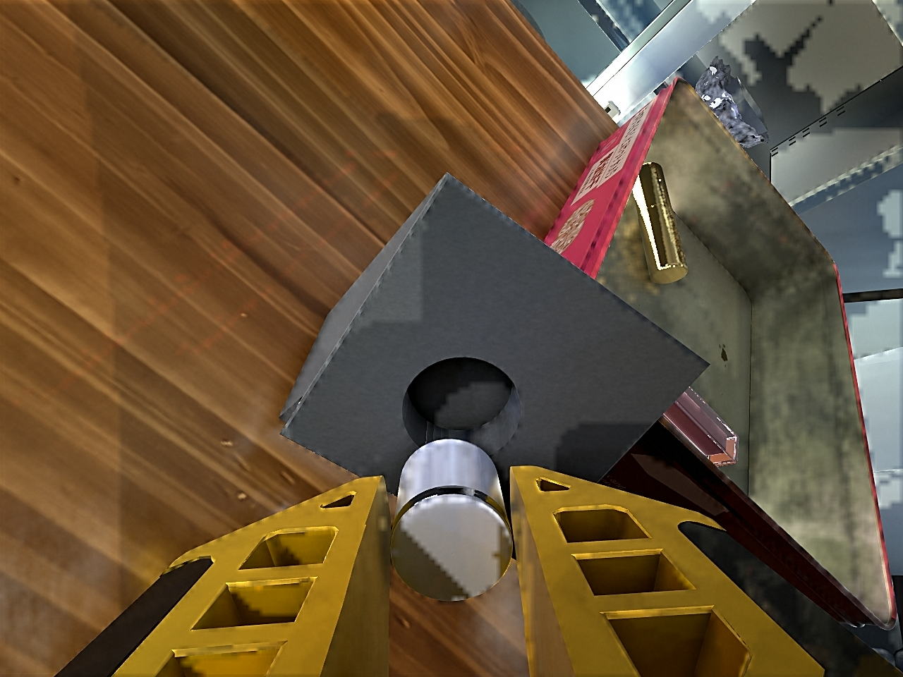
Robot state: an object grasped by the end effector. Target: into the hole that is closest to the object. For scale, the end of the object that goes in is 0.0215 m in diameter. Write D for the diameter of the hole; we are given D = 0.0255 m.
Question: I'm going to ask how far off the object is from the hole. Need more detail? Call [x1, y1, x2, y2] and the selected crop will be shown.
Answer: [310, 200, 720, 610]
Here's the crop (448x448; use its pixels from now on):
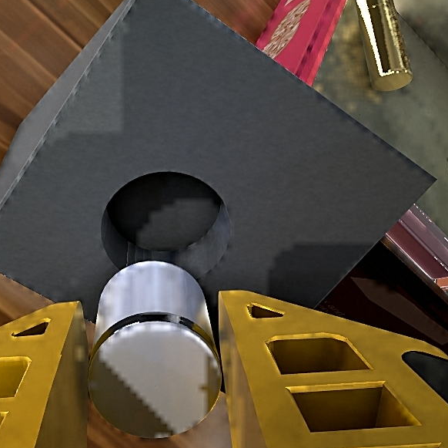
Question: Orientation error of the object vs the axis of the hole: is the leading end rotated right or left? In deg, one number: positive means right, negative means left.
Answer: -1
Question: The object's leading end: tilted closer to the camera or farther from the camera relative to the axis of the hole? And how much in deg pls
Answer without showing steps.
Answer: 5 degrees farther
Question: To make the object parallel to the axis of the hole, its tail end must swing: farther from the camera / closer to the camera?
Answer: Farther
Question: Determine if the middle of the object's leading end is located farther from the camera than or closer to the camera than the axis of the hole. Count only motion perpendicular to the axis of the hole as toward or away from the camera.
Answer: Farther
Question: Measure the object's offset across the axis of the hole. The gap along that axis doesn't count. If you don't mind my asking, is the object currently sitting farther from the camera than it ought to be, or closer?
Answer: farther
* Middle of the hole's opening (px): (165, 231)
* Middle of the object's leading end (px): (152, 307)
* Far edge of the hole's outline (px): (167, 286)
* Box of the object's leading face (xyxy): [99, 259, 204, 353]
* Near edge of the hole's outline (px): (163, 171)
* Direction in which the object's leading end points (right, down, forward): [-0.03, -0.26, 0.96]
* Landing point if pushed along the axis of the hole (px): (152, 299)
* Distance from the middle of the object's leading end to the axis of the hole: 16 mm
